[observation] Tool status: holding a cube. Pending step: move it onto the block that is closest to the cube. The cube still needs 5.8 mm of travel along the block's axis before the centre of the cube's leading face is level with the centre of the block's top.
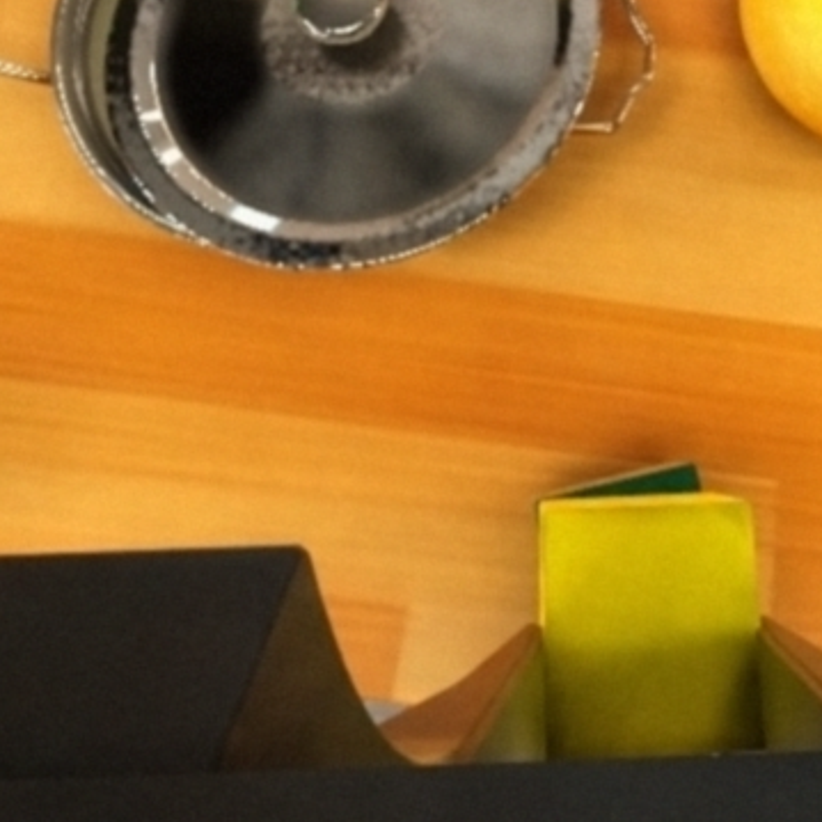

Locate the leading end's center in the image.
(632, 597)

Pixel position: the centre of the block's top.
(634, 573)

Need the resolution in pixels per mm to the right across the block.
5.9

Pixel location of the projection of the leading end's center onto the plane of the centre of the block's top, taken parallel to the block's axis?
(629, 593)

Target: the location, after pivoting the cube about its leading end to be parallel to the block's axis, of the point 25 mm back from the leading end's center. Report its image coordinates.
(648, 621)

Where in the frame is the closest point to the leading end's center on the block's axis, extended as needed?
(637, 577)

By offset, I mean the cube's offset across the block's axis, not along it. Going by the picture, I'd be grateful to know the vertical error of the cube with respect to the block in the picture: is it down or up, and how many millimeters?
Down, 2.9 mm

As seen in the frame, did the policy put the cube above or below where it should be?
Below

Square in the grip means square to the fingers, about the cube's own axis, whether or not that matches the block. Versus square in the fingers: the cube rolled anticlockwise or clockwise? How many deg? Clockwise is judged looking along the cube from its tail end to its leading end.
anticlockwise, 0.4 degrees

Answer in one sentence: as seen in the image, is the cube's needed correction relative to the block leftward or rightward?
Its needed correction is rightward.

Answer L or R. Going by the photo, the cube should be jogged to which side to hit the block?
R

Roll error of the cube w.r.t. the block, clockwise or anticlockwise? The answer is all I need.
clockwise
